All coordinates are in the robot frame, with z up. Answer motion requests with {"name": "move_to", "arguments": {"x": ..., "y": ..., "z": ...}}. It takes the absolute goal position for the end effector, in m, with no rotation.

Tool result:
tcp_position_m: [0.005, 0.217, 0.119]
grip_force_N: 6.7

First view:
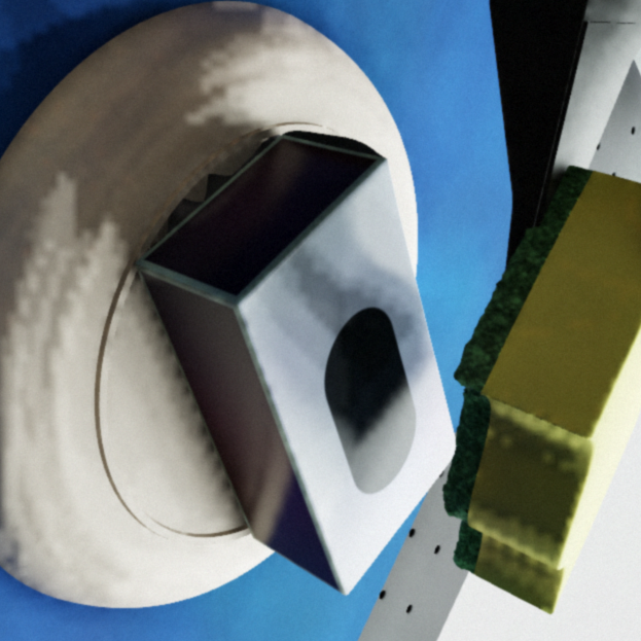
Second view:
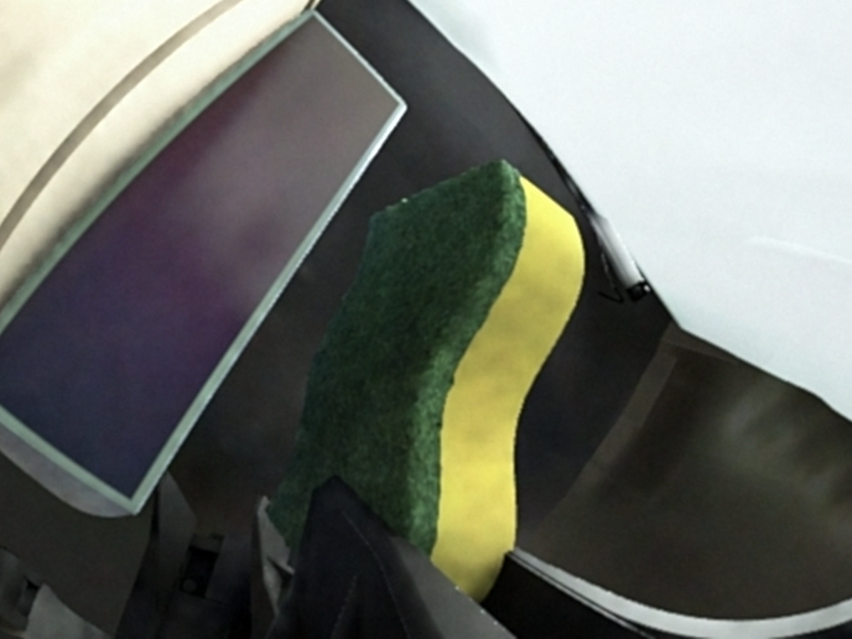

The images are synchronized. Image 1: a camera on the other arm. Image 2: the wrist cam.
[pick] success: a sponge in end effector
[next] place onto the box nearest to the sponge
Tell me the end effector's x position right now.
0.005 m
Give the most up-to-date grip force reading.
6.7 N
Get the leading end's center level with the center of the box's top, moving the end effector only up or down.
{"name": "move_to", "arguments": {"x": 0.005, "y": 0.217, "z": 0.089}}
